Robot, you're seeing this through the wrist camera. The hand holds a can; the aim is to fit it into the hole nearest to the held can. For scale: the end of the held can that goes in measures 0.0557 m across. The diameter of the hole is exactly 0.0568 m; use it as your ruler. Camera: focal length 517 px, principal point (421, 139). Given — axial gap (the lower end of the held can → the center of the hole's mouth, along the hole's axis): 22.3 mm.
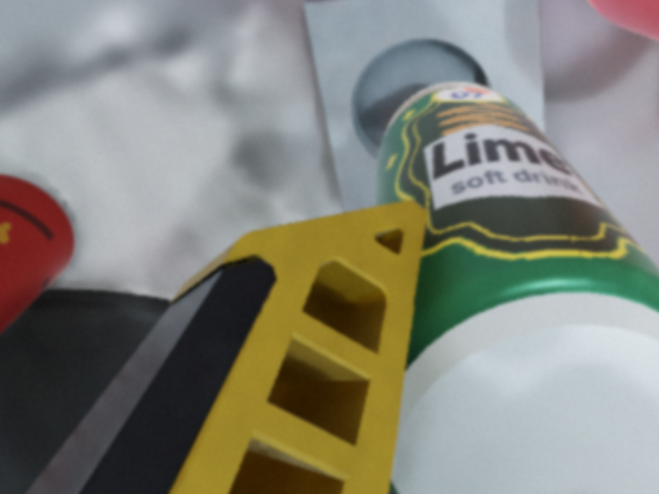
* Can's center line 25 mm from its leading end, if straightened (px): (463, 181)
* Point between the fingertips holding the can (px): (533, 294)

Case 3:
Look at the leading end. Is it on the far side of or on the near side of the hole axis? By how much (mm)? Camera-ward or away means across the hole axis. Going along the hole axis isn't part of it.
11 mm to the far side

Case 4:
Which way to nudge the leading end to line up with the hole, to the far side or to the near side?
Near side
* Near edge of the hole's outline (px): (407, 40)
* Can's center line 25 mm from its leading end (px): (464, 180)
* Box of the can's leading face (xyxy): [382, 81, 526, 216]
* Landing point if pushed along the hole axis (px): (449, 131)
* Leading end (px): (455, 152)

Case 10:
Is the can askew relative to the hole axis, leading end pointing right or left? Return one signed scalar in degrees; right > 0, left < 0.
-1.1
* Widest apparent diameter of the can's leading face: 144 px
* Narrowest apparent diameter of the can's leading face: 133 px
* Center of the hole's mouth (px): (423, 110)
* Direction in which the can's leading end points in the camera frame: [-0.06, -0.34, 0.94]
